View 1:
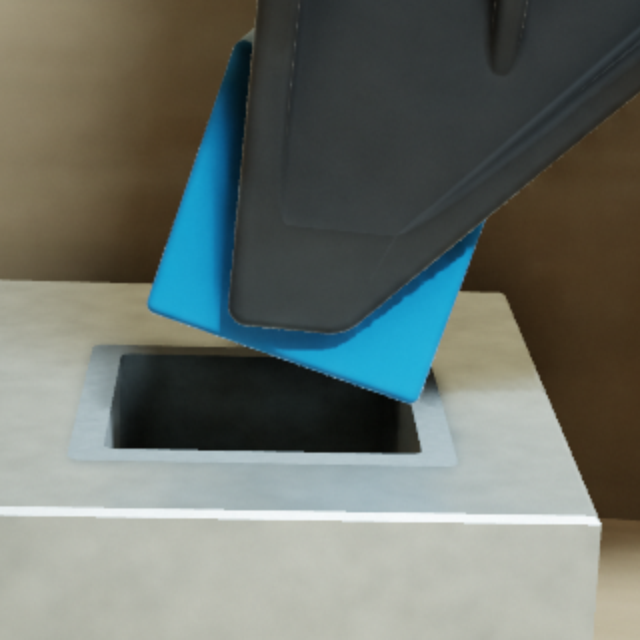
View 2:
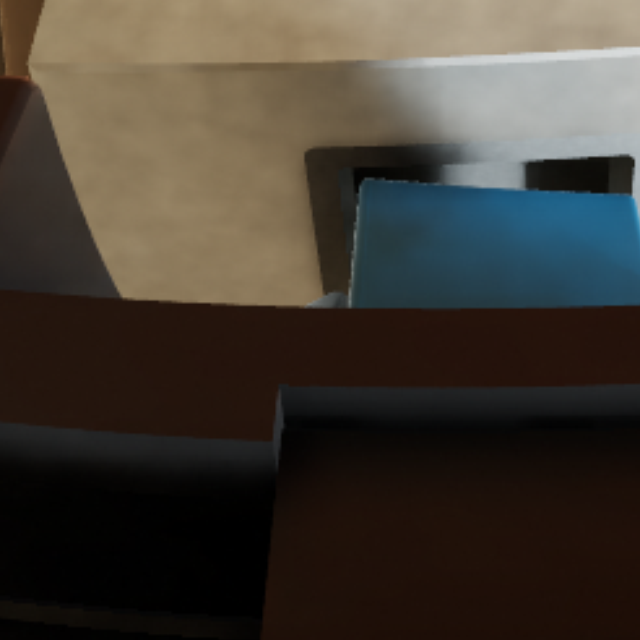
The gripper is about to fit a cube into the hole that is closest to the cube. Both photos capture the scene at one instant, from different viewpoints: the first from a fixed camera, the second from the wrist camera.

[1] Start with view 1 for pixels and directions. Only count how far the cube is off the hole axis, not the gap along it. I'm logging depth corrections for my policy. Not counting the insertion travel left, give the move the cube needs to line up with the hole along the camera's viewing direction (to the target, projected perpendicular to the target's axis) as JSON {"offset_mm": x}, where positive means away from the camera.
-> {"offset_mm": -1}

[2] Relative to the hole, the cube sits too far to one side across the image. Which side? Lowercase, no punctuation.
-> right

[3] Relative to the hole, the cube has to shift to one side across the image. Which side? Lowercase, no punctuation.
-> left

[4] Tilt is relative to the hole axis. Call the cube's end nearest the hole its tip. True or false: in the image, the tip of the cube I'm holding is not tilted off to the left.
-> False

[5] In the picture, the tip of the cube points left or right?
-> left
